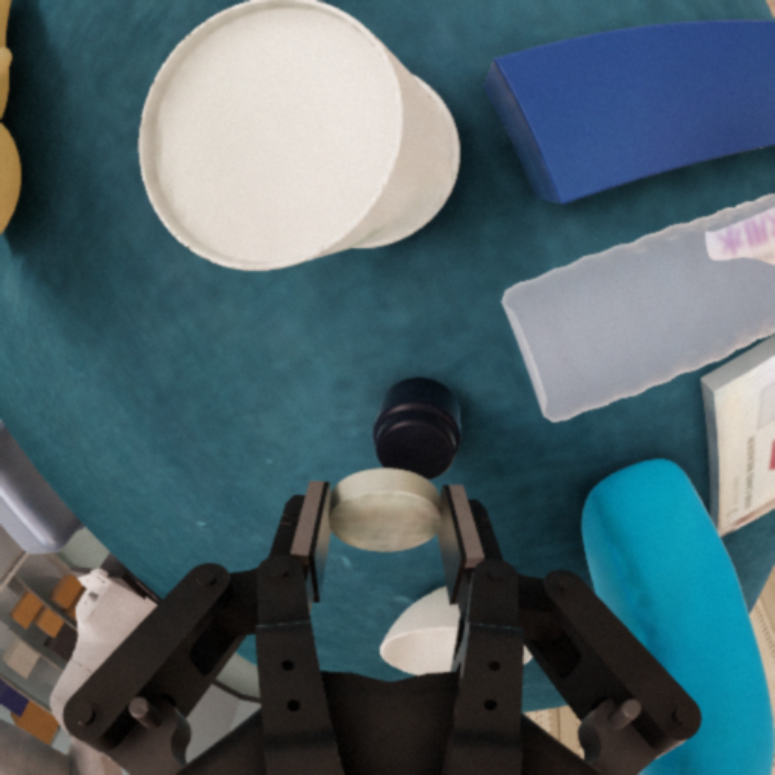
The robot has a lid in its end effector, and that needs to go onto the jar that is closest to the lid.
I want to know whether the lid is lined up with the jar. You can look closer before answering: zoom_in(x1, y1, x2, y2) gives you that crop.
zoom_in(290, 360, 520, 590)
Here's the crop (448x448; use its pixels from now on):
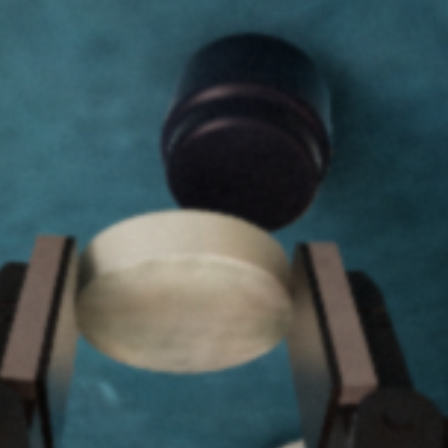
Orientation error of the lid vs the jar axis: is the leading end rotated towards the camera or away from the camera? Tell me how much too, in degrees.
6.9° towards
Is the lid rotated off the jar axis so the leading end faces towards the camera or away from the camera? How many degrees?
6.9° towards
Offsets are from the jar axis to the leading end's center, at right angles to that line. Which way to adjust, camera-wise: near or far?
Far.
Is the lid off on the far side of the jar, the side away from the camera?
No
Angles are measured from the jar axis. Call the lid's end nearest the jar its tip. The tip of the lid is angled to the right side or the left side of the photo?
It is angled to the left side.
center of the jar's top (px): (240, 183)
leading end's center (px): (183, 276)
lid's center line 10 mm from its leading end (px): (183, 321)
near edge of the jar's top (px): (252, 120)
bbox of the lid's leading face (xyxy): [76, 208, 290, 331]
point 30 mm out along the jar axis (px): (227, 281)
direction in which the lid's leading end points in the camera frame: [-0.01, -0.61, 0.79]
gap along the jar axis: 32.6 mm
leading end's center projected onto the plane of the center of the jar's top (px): (205, 169)
